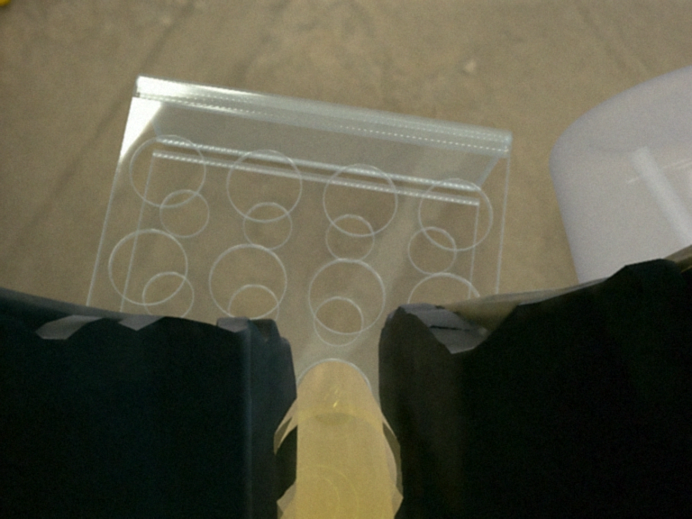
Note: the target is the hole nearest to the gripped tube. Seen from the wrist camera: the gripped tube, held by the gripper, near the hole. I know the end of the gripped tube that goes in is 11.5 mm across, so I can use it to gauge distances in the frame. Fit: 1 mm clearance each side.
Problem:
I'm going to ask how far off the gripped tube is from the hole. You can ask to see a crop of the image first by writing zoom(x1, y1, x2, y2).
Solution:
zoom(230, 310, 400, 480)
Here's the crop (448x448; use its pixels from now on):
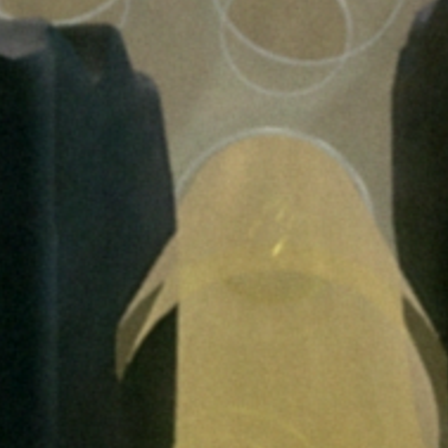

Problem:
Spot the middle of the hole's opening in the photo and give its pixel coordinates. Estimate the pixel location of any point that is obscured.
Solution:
(271, 232)

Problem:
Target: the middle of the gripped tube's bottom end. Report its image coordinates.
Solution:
(272, 217)

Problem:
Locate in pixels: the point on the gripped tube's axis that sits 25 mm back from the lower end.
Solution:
(273, 260)

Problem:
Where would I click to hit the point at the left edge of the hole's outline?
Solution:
(169, 232)

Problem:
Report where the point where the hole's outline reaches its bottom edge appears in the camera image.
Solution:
(270, 336)

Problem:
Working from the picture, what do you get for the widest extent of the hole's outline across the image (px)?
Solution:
205

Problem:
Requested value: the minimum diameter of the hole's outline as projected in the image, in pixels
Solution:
200

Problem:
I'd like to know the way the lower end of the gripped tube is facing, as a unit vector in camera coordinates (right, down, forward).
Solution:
[-0.02, 0.07, 1.00]

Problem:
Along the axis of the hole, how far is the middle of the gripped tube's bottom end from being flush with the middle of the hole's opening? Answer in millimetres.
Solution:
Hard to tell from nearly end-on: probably 0 to 5 mm. A side view would settle it.

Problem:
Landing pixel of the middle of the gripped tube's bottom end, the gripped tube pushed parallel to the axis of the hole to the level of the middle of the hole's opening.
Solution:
(270, 222)

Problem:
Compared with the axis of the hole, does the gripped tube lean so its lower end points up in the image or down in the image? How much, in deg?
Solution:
10 deg up

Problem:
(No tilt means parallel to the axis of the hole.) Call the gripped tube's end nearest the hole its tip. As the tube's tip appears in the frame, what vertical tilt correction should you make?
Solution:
Tip tilted down

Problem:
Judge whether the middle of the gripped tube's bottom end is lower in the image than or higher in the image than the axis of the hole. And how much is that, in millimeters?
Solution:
1 mm higher

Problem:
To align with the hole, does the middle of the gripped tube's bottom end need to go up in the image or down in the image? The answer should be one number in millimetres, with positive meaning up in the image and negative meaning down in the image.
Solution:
-1

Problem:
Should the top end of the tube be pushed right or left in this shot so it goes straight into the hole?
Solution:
Right.

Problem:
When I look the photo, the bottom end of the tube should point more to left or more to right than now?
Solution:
left
